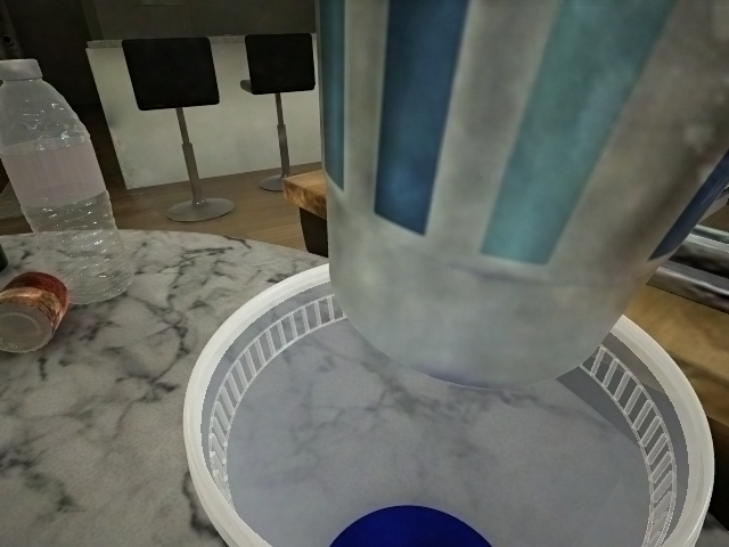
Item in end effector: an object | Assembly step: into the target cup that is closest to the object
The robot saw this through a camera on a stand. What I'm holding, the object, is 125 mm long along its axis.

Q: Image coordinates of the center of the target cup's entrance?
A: [429, 354]
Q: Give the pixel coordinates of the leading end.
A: [456, 292]
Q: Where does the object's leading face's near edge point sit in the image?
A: [449, 388]
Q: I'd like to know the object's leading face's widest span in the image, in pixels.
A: 258 px
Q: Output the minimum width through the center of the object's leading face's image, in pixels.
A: 153 px
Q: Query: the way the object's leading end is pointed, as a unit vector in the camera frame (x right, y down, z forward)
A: [-0.10, 0.79, 0.60]
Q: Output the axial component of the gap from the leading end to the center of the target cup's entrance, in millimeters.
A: 8.8 mm
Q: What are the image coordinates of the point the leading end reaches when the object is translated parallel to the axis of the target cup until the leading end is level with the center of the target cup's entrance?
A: [454, 319]
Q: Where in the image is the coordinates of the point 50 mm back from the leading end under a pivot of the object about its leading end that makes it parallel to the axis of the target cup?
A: [474, 90]
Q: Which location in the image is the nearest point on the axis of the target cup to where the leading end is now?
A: [431, 324]
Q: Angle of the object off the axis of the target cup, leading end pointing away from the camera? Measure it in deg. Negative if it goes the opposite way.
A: 7
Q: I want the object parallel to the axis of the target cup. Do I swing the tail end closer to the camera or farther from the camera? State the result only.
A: Farther
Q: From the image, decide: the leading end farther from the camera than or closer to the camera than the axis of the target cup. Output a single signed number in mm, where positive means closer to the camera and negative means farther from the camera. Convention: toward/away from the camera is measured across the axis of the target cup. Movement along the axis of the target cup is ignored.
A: -15.9
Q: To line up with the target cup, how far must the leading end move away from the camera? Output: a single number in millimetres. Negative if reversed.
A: -15.9
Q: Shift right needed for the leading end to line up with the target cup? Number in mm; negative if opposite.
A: -5.6
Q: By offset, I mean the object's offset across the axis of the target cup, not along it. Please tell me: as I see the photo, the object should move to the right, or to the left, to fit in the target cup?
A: To the left
